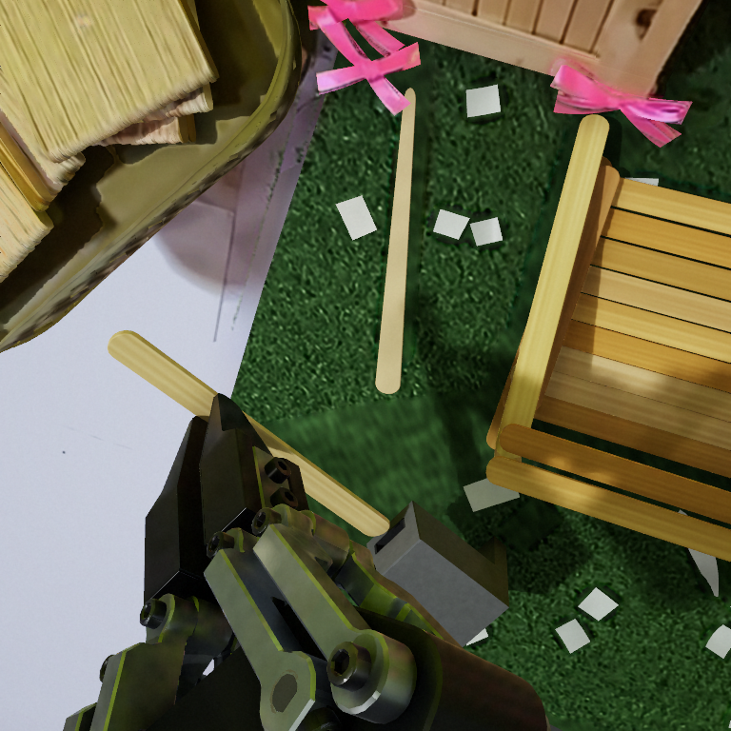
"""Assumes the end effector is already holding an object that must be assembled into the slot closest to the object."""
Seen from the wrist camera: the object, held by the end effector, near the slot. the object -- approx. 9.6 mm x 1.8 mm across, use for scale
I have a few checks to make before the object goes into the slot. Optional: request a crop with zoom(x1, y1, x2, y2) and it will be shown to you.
zoom(290, 450, 430, 590)
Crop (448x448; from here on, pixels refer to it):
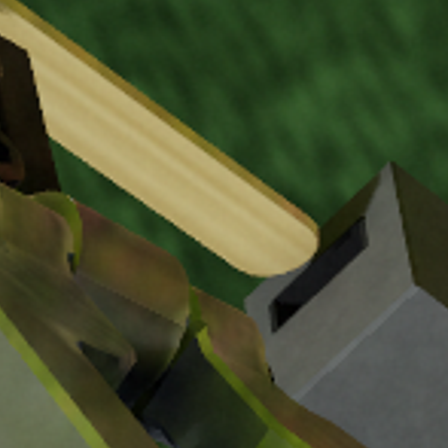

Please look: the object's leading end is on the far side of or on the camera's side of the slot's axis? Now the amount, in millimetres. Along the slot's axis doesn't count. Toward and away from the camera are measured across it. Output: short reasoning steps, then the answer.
Leading end at [298, 261], slot at [318, 274]
Gap along the axis ≈ 2.5 mm
Pushed straight in, it lands at [316, 274]
Its miss has a component of 1.4 px away from the camera
Scale that way ≈ 4.26 px/mm
Offset = 1.4 / 4.26 = 0.3 mm
So: 0.3 mm to the far side

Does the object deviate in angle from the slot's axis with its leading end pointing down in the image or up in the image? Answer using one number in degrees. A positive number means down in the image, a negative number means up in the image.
-1

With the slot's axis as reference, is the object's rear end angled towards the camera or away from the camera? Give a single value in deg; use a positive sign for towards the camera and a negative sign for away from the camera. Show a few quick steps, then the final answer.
If it were straight, the object would be seen about 65° from end-on
It's seen about 49° from end-on
Its rear end leans 65 - 49 = 16° towards the camera, so its leading end points away from the camera
So: +16

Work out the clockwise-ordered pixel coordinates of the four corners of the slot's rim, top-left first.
[274, 300], [358, 220], [363, 248], [277, 329]

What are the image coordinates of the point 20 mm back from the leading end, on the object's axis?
[173, 171]

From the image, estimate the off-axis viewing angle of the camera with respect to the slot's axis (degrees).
64

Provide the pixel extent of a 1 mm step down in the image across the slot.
9.8

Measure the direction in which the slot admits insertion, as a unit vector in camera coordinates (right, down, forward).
[0.74, 0.62, 0.28]

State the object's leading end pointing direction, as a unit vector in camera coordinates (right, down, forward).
[0.63, 0.57, 0.53]

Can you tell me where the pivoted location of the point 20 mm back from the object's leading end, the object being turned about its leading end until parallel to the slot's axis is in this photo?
[154, 151]
